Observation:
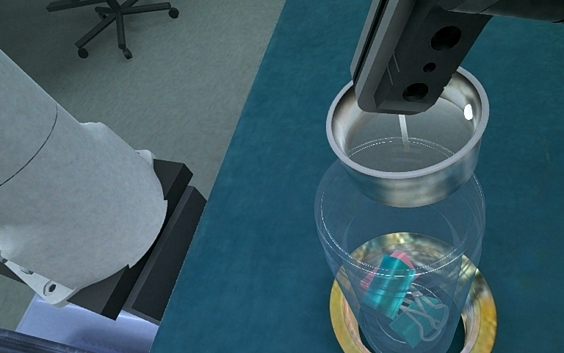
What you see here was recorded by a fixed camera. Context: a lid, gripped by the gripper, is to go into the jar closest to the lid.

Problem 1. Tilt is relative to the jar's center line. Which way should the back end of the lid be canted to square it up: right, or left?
It should be canted right.
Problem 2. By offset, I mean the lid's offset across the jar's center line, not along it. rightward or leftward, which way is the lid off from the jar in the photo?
rightward
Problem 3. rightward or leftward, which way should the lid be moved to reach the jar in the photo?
leftward
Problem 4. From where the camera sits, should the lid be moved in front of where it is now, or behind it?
in front
